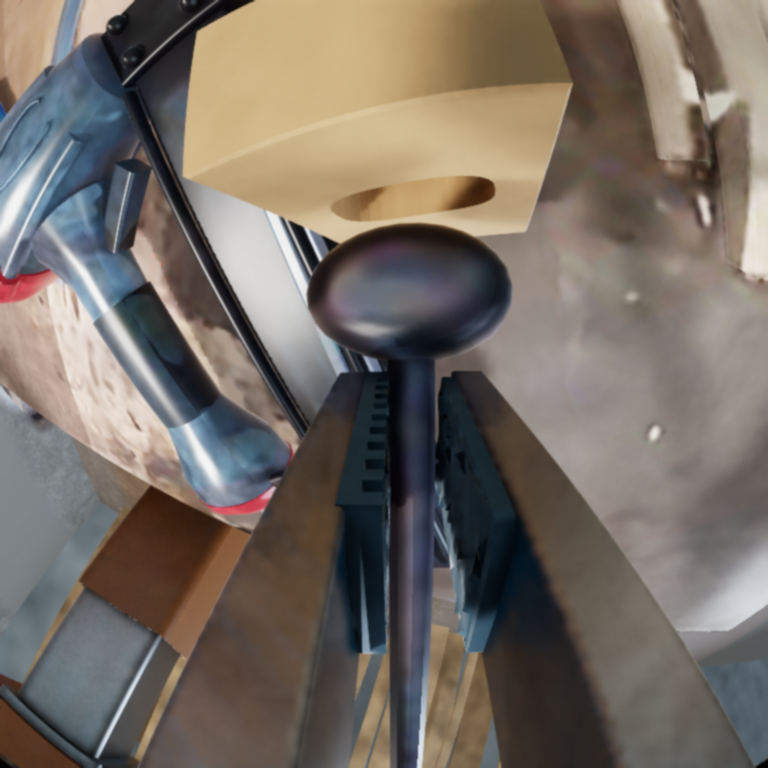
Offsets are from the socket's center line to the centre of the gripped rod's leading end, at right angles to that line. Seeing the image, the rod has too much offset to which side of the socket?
The left
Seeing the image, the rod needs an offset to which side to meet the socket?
The right
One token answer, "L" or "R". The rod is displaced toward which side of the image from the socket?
L
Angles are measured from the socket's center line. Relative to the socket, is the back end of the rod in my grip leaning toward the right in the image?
No
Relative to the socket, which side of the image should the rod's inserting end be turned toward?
Left
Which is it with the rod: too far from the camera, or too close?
Too close to the camera, 16 mm.
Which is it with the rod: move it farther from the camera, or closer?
Move it farther from the camera, 16 mm.
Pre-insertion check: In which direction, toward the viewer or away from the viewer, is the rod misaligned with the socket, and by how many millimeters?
Toward the viewer, 16 mm
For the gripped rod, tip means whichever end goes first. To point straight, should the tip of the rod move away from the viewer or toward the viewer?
toward
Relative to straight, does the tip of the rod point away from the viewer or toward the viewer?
away
